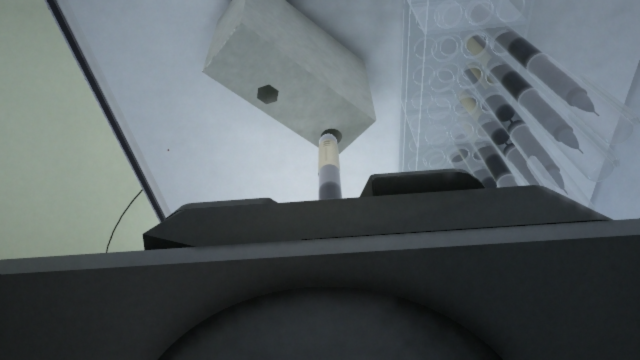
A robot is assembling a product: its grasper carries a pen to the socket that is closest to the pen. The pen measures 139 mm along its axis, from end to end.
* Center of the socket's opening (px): [331, 137]
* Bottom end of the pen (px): [328, 140]
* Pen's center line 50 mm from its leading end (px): [329, 180]
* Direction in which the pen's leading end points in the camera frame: [0.00, -0.42, 0.91]
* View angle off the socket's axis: 37 degrees
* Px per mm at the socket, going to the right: 1.8
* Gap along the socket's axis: 3.0 mm
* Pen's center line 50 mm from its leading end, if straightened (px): [332, 207]
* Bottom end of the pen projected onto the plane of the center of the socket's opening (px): [327, 137]
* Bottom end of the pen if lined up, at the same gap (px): [331, 140]
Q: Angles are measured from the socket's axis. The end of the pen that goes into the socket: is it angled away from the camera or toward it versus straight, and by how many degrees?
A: Away from the camera, 17°
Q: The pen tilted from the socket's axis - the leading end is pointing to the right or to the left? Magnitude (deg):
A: 0 degrees
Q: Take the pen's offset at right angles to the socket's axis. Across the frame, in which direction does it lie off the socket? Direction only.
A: left
